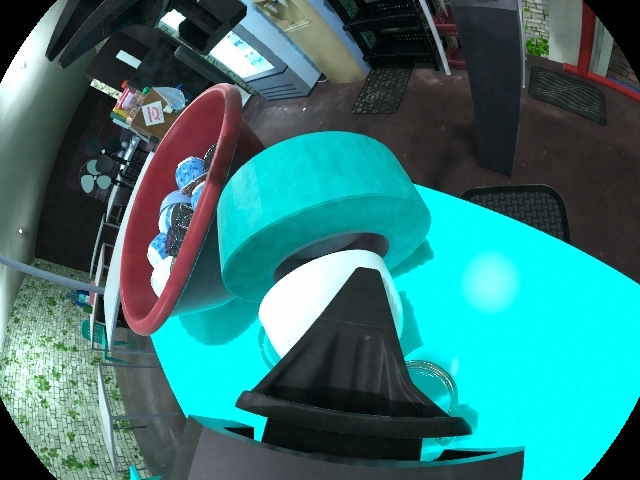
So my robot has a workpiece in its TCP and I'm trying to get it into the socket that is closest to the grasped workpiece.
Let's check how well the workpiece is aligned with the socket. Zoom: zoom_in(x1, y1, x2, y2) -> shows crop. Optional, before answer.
zoom_in(150, 140, 420, 410)
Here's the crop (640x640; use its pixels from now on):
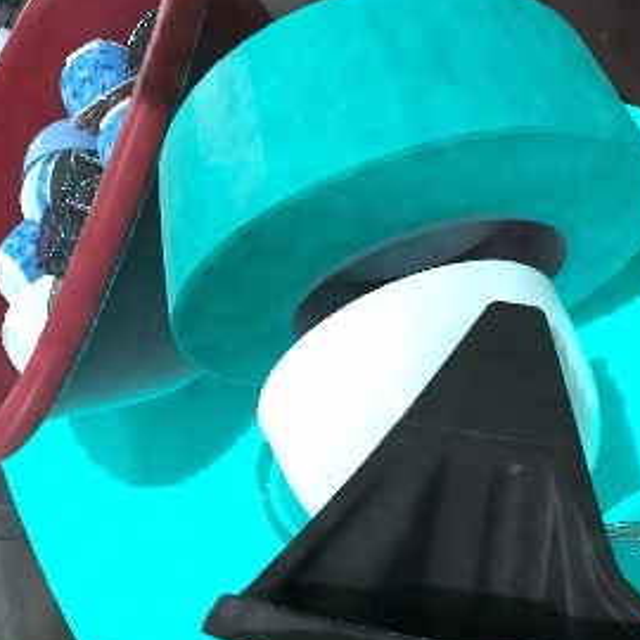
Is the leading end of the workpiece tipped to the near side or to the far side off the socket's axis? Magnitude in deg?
Far side, 13°
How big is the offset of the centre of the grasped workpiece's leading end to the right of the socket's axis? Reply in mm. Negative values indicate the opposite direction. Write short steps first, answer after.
Leading end at (416, 374), socket at (433, 300)
Gap along the axis ≈ 23.7 mm
Pushed straight in, it lands at (391, 292)
Its miss has a component of 38.2 px left
Scale that way ≈ 3.54 px/mm
Offset = 38.2 / 3.54 = 10.8 mm
So: -10.8
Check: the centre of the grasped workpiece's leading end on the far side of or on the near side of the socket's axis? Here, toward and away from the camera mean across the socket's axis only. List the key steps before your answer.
Leading end at (416, 374), socket at (433, 300)
Gap along the axis ≈ 23.7 mm
Pushed straight in, it lands at (391, 292)
Its miss has a component of 19.7 px to the near side
Scale that way ≈ 1.32 px/mm
Offset = 19.7 / 1.32 = 14.9 mm
So: Near side
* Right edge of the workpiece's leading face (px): (556, 305)
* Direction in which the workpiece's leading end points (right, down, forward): [-0.38, -0.67, 0.64]
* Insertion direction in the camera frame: [-0.27, -0.84, 0.47]
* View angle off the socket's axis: 69°
